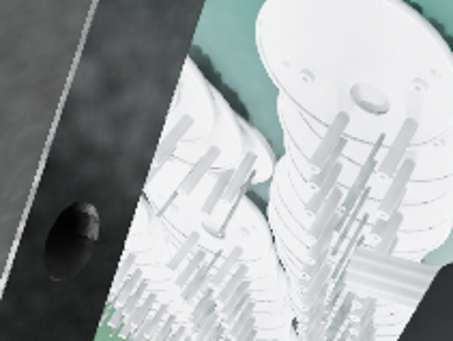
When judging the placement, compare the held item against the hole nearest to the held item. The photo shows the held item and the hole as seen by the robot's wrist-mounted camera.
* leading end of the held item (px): (354, 268)
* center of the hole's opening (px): (72, 241)
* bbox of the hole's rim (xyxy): [44, 200, 99, 281]
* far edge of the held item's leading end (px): (360, 271)
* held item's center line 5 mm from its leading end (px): (390, 278)
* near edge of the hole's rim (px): (48, 234)
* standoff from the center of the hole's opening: 35.7 mm
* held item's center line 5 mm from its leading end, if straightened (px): (389, 280)
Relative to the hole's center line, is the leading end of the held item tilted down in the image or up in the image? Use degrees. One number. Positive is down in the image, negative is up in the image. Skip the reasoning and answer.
3
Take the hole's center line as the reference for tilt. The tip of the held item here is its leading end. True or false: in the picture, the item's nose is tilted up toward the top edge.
False
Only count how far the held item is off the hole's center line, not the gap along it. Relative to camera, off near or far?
Far
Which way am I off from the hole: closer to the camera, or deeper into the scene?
Deeper into the scene.
